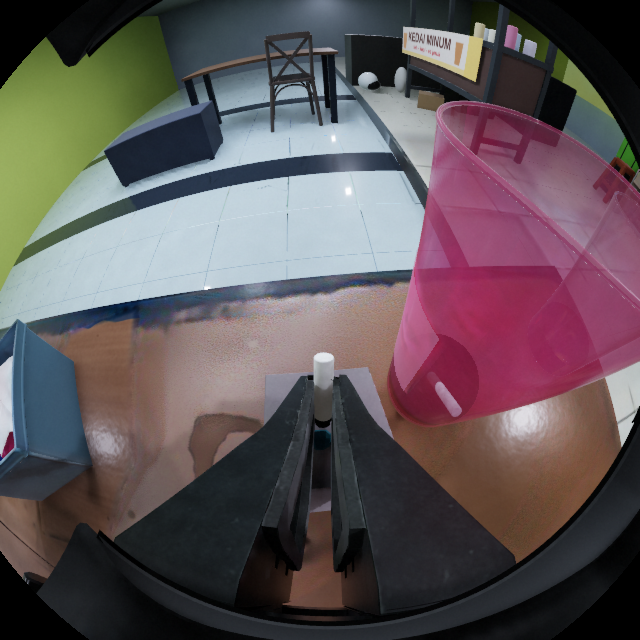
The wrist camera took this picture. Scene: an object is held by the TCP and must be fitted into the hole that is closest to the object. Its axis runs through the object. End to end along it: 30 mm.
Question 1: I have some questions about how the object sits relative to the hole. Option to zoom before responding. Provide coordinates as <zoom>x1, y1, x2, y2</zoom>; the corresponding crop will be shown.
<zoom>260, 350, 390, 480</zoom>
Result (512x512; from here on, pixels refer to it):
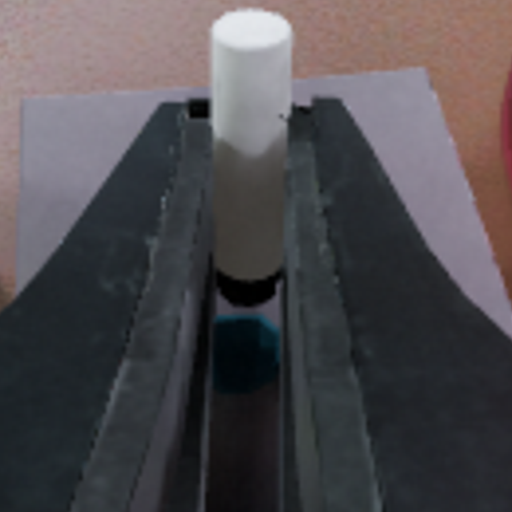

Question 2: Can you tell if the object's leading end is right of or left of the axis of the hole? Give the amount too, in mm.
0 mm

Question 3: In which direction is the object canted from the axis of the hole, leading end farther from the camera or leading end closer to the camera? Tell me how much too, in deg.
closer, 12.9°

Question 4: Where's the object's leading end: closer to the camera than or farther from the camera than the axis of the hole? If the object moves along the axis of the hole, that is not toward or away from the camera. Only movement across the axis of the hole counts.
farther
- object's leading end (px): (246, 300)
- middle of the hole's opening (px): (240, 353)
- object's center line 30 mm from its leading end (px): (249, 28)
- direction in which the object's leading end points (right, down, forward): [0.00, 0.94, 0.35]
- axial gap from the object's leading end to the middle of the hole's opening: 7 mm
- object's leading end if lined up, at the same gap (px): (241, 315)
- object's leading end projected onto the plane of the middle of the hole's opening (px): (245, 338)
